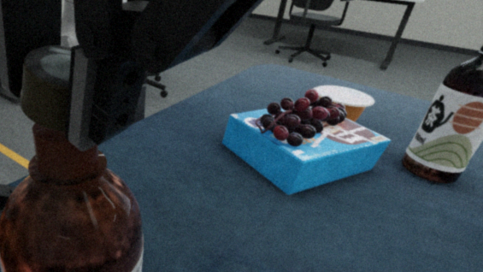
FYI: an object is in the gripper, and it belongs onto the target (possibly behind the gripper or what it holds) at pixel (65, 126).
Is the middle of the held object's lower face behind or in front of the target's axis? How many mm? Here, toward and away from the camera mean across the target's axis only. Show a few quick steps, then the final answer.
Bottom at (63, 106), target at (65, 126)
Gap along the axis ≈ 8.5 mm
Pushed straight on, it lands at (65, 126)
Its miss has a component of 0.4 px away from the viewer
Scale that way ≈ 1.14 px/mm
Offset = 0.4 / 1.14 = 0.4 mm
Final answer: Behind, 0.4 mm
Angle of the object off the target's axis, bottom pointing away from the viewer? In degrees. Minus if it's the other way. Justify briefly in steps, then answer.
Bottom at (63, 106)
10 mm back along its center line: (66, 83)
If it were straight, that would be at (61, 81)
The difference has a component of 1.9 px toward the viewer
At about 0.94 px/mm, that's 1.9 / 0.94 = 2.0 mm
Its upper end leans asin(2.0 / 10) = 12° that way, so its bottom points away from the viewer
Final answer: 12
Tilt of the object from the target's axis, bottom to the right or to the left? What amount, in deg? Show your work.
Bottom at (63, 106)
10 mm back along its center line: (66, 83)
If it were straight, that would be at (61, 81)
The difference has a component of 4.5 px to the right
At about 2.83 px/mm, that's 4.5 / 2.83 = 1.6 mm
Its upper end leans asin(1.6 / 10) = 9° that way, so its bottom points to the left
Final answer: Left, 9 deg
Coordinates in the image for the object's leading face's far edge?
(63, 84)
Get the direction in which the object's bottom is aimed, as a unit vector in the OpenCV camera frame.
[-0.27, 0.73, 0.62]
